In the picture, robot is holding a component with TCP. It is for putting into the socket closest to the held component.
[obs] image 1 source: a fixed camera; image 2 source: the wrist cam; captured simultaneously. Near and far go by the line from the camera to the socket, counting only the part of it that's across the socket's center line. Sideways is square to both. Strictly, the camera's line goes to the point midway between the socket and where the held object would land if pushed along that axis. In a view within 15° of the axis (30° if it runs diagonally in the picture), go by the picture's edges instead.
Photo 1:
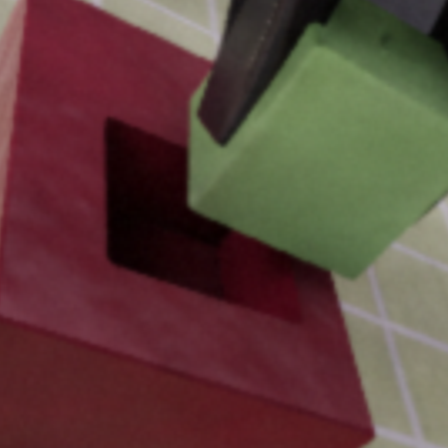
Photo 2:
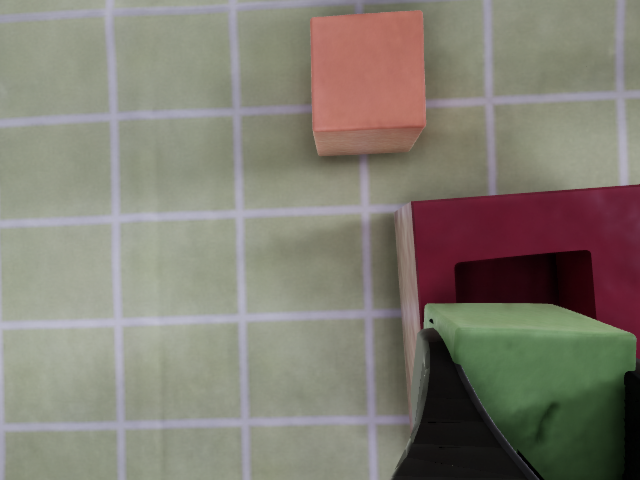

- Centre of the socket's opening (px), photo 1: (201, 217)
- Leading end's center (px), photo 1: (269, 186)
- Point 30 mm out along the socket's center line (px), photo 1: (304, 92)
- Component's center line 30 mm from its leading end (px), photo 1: (374, 65)
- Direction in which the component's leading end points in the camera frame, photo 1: [-0.48, 0.63, 0.61]
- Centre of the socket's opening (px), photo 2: (526, 322)
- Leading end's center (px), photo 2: (487, 366)
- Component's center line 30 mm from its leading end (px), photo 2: (535, 404)
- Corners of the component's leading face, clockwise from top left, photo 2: (423, 299), (555, 304), (552, 434), (419, 428)
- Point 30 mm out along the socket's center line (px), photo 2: (584, 344)
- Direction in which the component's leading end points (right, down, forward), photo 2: [0.04, 0.02, 1.00]
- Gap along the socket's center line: 5 mm
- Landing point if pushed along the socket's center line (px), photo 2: (481, 361)
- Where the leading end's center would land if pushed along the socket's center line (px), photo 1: (254, 203)
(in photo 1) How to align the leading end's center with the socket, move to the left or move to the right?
Left
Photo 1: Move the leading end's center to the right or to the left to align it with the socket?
Left
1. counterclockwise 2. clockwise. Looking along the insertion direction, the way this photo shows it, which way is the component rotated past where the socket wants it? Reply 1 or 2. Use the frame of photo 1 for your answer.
2
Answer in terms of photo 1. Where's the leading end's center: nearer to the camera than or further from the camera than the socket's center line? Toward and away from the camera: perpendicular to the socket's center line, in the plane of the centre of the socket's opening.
Further
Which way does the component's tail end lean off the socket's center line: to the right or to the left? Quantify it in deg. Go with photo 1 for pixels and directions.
0°
